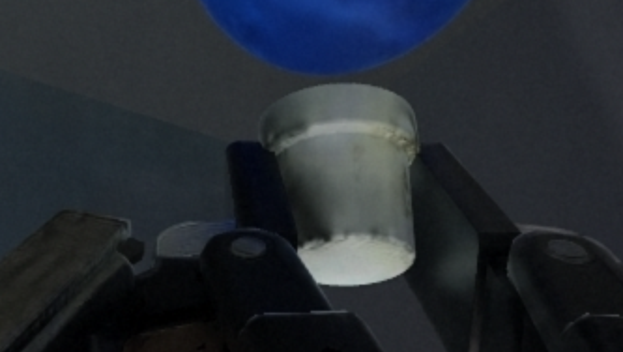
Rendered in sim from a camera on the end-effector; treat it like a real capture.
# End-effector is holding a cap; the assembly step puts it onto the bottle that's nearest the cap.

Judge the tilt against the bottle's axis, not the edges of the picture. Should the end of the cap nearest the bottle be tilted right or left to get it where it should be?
right
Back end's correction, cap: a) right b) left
b
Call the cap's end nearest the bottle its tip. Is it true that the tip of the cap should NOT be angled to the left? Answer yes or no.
yes
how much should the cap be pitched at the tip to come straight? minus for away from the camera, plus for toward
+2°
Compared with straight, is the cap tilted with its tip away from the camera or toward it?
It's tilted with its tip away from the camera.
